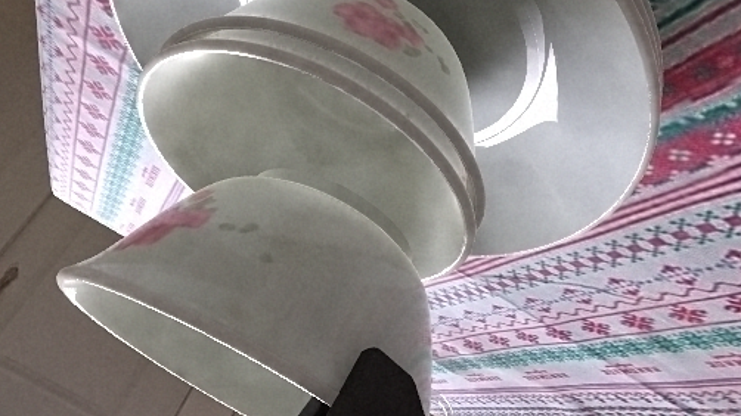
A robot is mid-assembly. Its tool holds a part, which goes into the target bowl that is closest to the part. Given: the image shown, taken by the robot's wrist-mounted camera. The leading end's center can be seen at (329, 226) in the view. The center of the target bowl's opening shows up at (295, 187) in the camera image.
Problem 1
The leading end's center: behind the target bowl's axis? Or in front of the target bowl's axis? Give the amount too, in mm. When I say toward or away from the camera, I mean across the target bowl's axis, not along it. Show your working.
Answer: Leading end at (329, 226), target bowl at (295, 187)
Gap along the axis ≈ 4.1 mm
Pushed straight in, it lands at (335, 215)
Its miss has a component of 6.8 px away from the viewer
Scale that way ≈ 1.51 px/mm
Offset = 6.8 / 1.51 = 4.5 mm
Answer: behind, 4.5 mm

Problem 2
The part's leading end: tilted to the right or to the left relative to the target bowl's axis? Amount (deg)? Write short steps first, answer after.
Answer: Leading end at (329, 226)
50 mm back along its center line: (246, 376)
If it were straight, that would be at (254, 379)
The difference has a component of 8.0 px to the left
At about 3.78 px/mm, that's 8.0 / 3.78 = 2.1 mm
Its back end leans asin(2.1 / 50) = 2° that way, so its leading end points to the right
Answer: right, 2°

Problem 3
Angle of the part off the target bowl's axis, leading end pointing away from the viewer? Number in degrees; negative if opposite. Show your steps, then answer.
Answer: Leading end at (329, 226)
50 mm back along its center line: (246, 376)
If it were straight, that would be at (254, 379)
The difference has a component of 0.9 px away from the viewer
At about 0.67 px/mm, that's 0.9 / 0.67 = 1.3 mm
Its back end leans asin(1.3 / 50) = 1° that way, so its leading end points toward the viewer
Answer: -1
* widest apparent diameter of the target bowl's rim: 350 px
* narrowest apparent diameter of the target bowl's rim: 167 px
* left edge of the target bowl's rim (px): (142, 107)
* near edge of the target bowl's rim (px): (336, 88)
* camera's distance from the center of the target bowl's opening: 17.4 cm
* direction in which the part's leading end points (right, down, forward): [0.44, -0.78, 0.45]
